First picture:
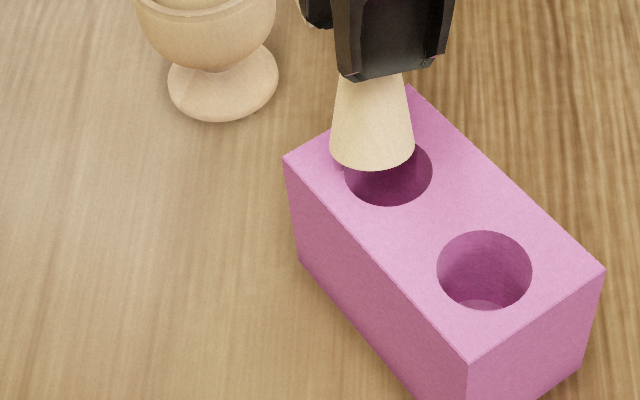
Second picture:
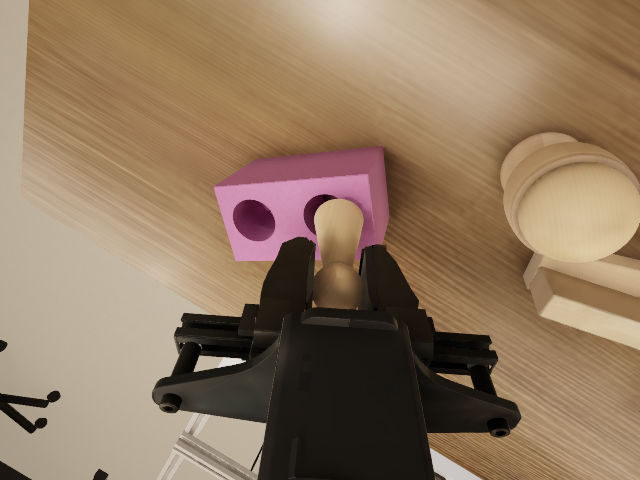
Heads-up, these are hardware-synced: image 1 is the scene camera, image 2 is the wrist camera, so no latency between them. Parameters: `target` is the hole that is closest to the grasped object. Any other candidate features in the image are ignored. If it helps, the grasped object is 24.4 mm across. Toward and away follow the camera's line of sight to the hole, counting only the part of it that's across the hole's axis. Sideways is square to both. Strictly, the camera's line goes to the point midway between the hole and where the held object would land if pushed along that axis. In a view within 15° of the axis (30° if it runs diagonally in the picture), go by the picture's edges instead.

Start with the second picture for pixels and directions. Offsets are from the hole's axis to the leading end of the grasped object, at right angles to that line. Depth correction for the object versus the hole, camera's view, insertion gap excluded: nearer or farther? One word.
farther
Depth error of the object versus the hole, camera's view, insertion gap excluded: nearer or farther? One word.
nearer
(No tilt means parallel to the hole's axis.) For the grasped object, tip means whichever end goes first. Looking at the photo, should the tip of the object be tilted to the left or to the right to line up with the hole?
To the right.
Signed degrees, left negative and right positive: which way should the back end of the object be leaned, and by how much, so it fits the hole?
-14.4°
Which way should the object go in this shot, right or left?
It should go left.
